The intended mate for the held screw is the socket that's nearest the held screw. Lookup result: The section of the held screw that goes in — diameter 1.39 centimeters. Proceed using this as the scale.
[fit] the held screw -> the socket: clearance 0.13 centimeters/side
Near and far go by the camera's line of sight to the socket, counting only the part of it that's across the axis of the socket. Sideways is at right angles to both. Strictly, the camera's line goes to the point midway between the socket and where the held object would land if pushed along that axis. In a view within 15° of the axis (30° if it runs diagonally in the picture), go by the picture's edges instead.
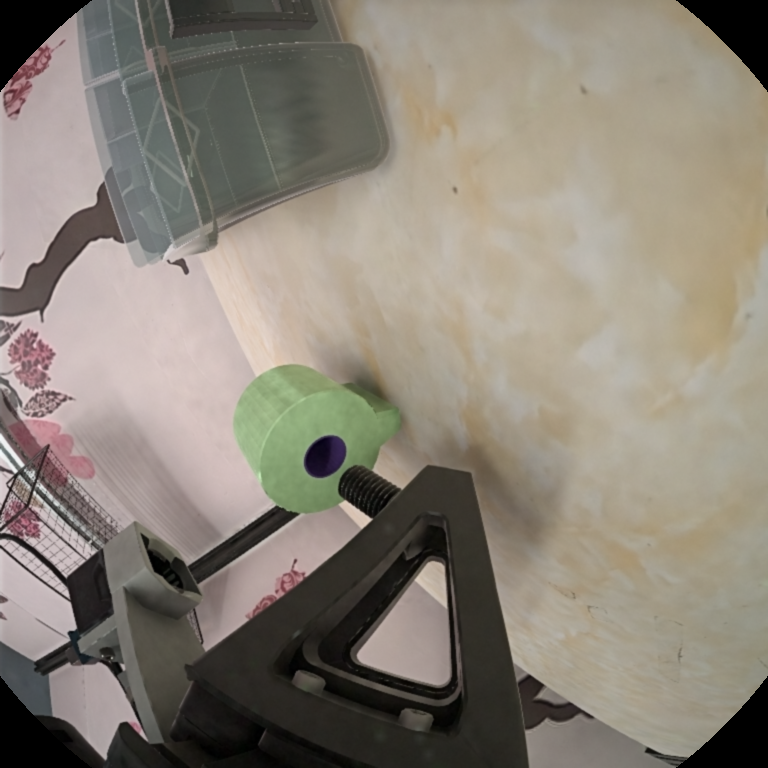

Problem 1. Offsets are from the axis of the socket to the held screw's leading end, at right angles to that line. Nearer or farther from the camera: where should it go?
nearer
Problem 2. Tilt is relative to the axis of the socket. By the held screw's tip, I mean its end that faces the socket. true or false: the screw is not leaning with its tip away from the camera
true
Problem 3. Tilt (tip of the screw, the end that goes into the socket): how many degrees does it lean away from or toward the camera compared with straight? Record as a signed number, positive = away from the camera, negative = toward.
-11°
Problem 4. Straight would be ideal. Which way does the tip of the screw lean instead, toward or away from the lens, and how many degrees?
Toward the lens, 11°
